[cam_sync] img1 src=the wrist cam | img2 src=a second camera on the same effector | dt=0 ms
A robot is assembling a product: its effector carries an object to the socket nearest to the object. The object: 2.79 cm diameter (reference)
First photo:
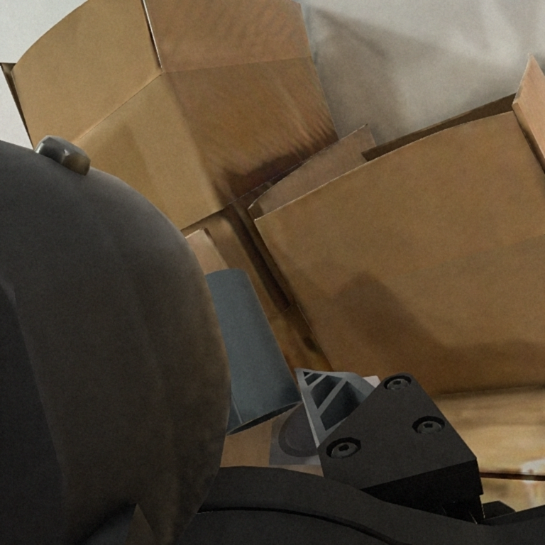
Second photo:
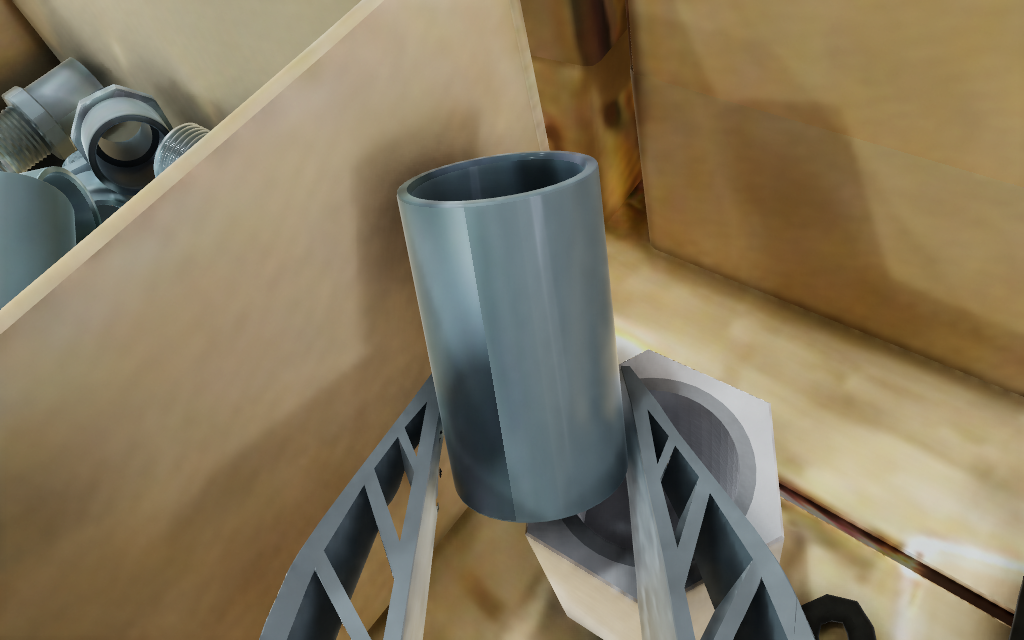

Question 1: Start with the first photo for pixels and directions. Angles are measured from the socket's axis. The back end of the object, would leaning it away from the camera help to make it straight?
No
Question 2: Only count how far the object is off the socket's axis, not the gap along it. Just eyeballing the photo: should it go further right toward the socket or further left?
It should go further right.
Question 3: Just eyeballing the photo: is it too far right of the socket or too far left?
It's too far left.
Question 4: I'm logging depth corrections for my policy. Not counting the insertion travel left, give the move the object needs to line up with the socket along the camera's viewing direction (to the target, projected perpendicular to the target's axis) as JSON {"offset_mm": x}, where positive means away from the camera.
{"offset_mm": 1.0}
